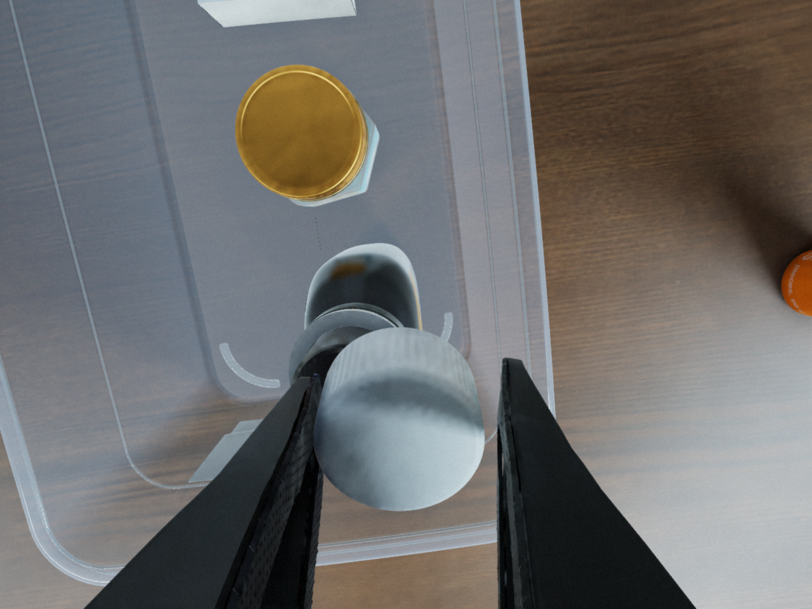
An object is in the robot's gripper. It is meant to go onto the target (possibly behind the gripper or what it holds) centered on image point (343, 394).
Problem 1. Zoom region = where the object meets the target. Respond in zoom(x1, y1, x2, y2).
zoom(180, 160, 550, 530)
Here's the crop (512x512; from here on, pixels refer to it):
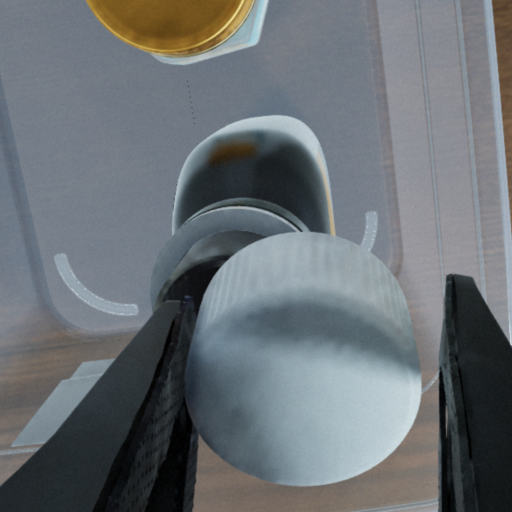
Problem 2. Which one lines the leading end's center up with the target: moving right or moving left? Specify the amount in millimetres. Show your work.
Leading end at (304, 326), target at (225, 325)
Gap along the axis ≈ 4.0 mm
Pushed straight on, it lands at (305, 317)
Its miss has a component of 74.9 px right
Scale that way ≈ 6.72 px/mm
Offset = 74.9 / 6.72 = 11.1 mm
So: Left, 11.1 mm
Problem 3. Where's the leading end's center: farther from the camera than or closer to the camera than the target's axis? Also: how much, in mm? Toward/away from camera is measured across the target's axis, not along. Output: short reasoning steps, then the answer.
Leading end at (304, 326), target at (225, 325)
Gap along the axis ≈ 4.0 mm
Pushed straight on, it lands at (305, 317)
Its miss has a component of 26.2 px closer to the camera
Scale that way ≈ 6.43 px/mm
Offset = 26.2 / 6.43 = 4.1 mm
So: Closer, 4.1 mm
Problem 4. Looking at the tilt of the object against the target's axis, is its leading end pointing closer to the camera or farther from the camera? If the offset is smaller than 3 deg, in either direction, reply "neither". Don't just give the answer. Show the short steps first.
If it were straight, the object would be seen about 20° from end-on
It's seen about 32° from end-on
Its rear end leans 32 - 20 = 12° farther from the camera, so its leading end points closer to the camera
So: Closer
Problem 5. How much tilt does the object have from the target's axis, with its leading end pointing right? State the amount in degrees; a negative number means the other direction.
-4
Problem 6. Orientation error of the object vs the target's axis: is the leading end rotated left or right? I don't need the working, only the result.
Left
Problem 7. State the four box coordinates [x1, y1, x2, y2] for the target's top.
[152, 253, 299, 394]
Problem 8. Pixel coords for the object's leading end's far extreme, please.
(280, 409)
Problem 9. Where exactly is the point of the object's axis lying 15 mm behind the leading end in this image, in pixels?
(302, 391)
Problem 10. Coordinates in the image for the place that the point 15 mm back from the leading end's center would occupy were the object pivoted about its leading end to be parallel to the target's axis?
(300, 367)
